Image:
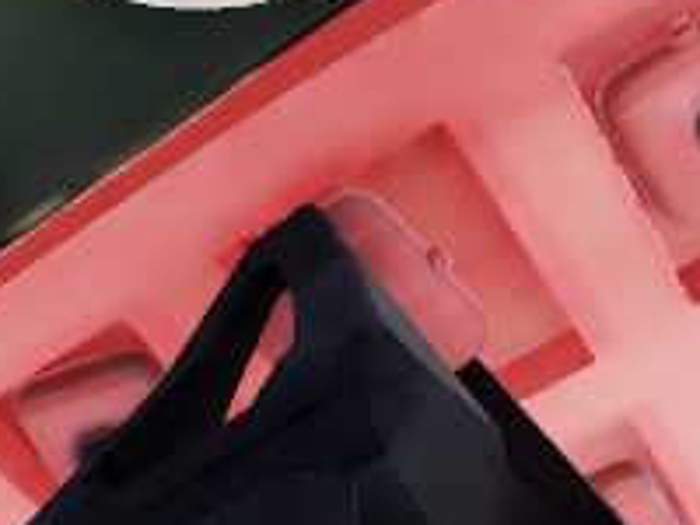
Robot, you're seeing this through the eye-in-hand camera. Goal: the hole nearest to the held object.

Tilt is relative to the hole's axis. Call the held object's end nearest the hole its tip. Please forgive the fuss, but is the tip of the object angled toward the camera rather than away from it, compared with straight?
Yes
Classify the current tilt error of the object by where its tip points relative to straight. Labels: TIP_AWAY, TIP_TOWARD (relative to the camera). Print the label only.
TIP_TOWARD
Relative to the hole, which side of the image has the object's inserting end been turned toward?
Left
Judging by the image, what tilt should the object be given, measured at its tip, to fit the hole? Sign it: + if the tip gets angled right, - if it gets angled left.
3°
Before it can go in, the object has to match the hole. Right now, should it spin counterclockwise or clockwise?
clockwise
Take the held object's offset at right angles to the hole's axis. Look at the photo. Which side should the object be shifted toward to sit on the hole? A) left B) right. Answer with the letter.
B
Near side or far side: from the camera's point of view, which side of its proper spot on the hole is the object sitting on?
Near side
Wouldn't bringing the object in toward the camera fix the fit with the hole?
No
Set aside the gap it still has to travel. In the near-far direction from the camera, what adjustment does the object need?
Move it farther from the camera.
